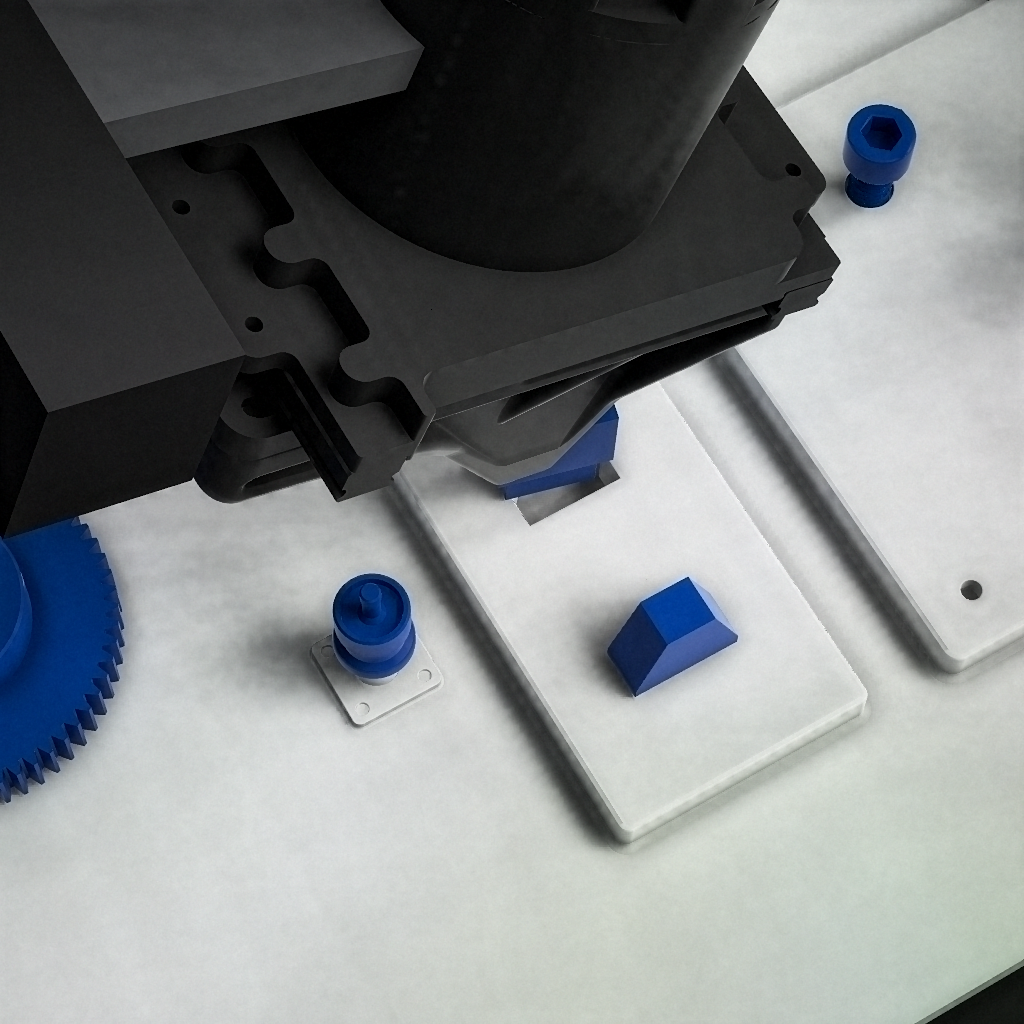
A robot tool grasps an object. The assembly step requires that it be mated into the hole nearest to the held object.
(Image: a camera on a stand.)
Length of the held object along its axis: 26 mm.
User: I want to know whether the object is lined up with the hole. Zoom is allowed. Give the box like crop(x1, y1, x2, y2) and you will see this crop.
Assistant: crop(430, 330, 690, 590)
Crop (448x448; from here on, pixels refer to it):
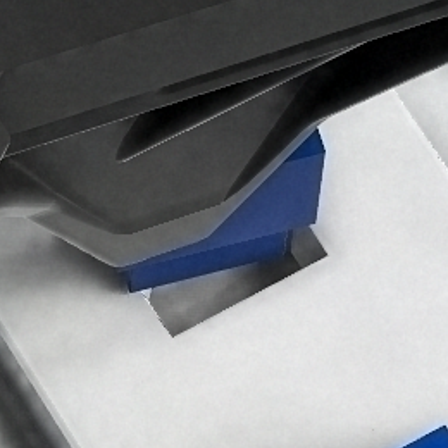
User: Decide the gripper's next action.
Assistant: Shift the object 3 mm right and 1 mm closer to the camera. Then guide it straight in.
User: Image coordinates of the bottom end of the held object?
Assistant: (196, 240)
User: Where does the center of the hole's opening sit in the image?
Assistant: (225, 257)
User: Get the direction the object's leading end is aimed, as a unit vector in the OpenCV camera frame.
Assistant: [-0.03, 0.42, 0.91]
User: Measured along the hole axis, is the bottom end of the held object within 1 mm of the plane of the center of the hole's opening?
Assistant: yes
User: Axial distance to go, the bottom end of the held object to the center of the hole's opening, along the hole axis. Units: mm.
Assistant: 1 mm
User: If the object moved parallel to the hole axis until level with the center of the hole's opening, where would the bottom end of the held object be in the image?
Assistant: (196, 242)
